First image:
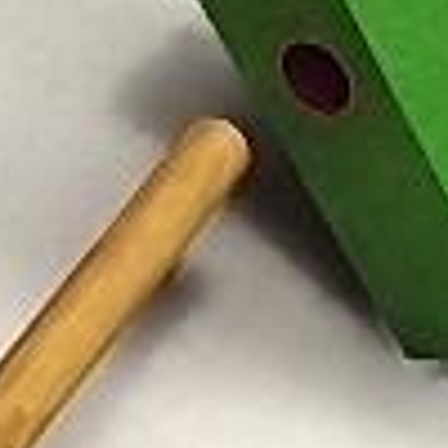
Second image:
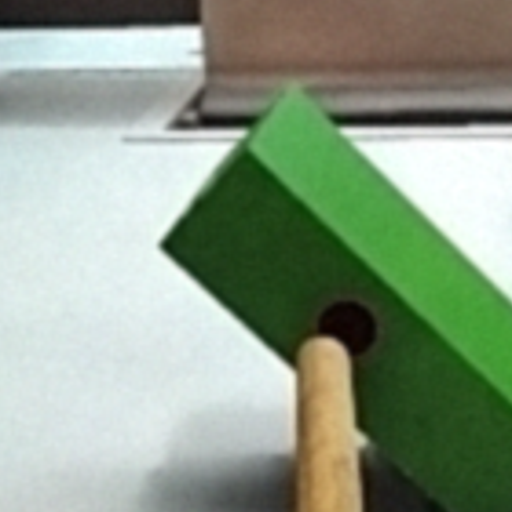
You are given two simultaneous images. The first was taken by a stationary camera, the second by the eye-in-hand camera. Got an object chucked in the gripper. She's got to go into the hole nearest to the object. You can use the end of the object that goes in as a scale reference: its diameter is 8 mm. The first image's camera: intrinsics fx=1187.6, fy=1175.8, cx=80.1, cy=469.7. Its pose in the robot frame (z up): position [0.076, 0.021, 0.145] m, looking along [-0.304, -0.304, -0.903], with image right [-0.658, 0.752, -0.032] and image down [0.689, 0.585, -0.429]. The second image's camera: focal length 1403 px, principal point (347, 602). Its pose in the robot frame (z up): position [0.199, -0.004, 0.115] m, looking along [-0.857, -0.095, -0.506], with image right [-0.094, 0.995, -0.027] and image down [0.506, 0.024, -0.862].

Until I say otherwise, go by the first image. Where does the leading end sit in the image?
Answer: (224, 139)
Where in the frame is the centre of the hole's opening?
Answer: (315, 78)
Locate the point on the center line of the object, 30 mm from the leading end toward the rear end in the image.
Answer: (74, 328)
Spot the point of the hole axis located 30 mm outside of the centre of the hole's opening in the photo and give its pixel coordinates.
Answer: (149, 240)
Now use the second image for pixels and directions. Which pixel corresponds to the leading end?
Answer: (322, 359)
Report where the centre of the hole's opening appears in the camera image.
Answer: (347, 329)
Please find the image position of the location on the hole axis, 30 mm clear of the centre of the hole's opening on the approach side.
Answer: (327, 400)
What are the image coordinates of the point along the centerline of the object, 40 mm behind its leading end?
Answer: (327, 470)
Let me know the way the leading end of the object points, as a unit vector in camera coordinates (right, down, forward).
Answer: [-0.03, -0.51, 0.86]
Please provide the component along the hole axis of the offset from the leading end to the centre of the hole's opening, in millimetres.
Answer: 14 mm
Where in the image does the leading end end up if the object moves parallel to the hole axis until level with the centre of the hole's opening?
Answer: (332, 328)
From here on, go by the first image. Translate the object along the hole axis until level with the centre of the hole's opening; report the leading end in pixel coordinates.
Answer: (298, 67)
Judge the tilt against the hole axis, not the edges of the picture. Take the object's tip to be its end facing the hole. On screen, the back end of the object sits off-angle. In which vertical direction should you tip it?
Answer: Up
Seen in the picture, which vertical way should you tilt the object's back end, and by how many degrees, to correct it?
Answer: Up, 7°
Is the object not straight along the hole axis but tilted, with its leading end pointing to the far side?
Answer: yes
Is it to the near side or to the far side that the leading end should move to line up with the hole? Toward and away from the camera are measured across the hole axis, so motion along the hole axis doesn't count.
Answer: near side
